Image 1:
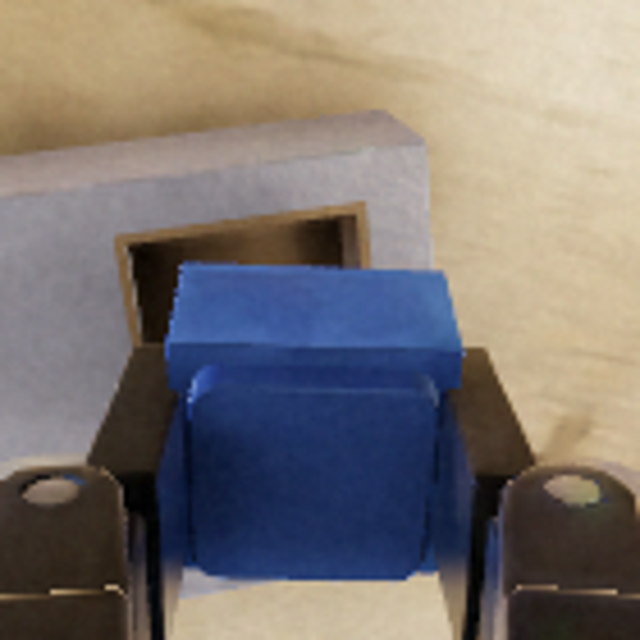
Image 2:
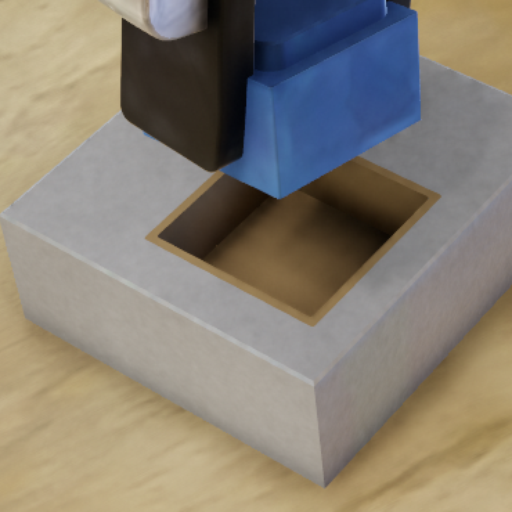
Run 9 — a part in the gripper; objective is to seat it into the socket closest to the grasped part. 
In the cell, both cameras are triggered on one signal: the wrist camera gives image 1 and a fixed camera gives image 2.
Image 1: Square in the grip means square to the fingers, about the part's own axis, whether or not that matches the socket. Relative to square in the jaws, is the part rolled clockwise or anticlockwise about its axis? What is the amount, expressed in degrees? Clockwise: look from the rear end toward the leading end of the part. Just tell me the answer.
2 degrees clockwise

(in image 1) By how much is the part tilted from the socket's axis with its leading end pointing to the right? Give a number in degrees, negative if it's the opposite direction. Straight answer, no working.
+12

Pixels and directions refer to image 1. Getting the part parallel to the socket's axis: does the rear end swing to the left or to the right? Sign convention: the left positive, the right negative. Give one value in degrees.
-12
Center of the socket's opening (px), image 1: [256, 336]
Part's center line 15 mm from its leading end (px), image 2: [275, 42]
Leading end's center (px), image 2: [281, 127]
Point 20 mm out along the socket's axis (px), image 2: [284, 130]
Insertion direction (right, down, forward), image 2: [0.07, 0.66, 0.74]
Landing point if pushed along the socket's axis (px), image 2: [294, 238]

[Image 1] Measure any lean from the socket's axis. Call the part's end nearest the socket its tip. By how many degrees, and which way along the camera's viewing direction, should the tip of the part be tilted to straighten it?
5° away from the camera
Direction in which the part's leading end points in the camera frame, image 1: [-0.02, -0.53, 0.85]
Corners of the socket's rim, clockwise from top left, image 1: [125, 245], [356, 212], [373, 418], [160, 454]
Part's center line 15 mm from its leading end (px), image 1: [310, 445]
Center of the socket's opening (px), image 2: [293, 216]
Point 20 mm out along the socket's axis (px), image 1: [276, 389]

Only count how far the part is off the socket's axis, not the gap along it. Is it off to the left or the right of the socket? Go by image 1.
right

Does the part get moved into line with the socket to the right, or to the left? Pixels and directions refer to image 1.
left

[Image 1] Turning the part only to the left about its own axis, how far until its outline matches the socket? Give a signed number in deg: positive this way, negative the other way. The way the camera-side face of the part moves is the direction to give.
+7

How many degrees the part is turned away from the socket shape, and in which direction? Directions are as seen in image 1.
7° clockwise
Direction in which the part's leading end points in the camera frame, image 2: [0.06, 0.82, 0.57]
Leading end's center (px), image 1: [310, 378]
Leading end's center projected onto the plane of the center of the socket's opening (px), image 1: [280, 312]

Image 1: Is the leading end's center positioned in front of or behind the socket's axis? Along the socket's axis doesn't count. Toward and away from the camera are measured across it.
In front

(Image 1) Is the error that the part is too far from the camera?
No

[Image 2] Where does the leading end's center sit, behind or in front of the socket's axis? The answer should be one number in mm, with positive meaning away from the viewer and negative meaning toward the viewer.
-5

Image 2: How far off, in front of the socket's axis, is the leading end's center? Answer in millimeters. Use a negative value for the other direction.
+5
